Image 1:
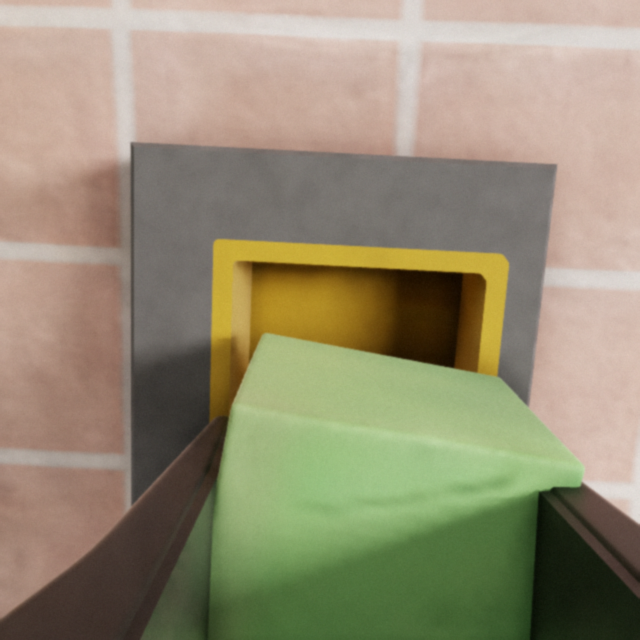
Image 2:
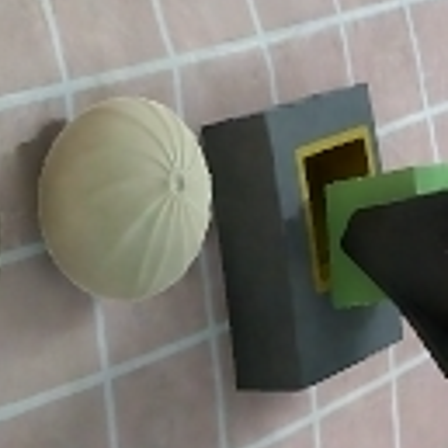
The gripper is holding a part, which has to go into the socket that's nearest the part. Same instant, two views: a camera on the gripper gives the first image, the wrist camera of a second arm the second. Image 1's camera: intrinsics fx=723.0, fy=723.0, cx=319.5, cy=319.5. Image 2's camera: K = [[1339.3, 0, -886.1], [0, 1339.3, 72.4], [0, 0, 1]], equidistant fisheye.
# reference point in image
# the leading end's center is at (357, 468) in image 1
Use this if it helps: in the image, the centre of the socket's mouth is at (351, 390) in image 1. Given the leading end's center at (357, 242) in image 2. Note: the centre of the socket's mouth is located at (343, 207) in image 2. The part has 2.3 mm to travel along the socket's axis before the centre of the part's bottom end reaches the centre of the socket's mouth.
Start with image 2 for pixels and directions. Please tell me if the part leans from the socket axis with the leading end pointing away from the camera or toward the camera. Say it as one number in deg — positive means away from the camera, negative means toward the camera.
-3
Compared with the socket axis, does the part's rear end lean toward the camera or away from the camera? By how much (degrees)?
away, 3°
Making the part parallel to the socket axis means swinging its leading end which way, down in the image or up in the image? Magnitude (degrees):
up, 1°
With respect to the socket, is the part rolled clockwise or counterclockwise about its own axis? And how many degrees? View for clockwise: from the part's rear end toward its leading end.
clockwise, 8°
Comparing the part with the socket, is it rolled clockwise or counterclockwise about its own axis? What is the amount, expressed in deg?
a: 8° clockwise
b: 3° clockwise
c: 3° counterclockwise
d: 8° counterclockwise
a
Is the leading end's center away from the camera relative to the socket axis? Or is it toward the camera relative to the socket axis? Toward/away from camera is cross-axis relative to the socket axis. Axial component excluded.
away
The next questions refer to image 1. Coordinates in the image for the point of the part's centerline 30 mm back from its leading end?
(375, 586)
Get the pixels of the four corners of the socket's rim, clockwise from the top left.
(232, 259), (487, 273), (463, 514), (226, 498)
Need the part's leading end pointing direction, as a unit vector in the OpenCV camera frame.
[-0.01, -0.20, 0.98]
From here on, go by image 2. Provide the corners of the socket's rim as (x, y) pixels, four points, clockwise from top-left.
(302, 157), (364, 135), (381, 255), (320, 282)
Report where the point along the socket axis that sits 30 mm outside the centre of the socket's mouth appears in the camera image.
(419, 196)
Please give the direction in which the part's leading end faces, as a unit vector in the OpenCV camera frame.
[-0.07, 0.18, 0.98]
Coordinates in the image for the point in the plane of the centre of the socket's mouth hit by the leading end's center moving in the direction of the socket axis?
(351, 243)
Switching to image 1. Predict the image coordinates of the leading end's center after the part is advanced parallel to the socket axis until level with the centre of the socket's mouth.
(357, 461)
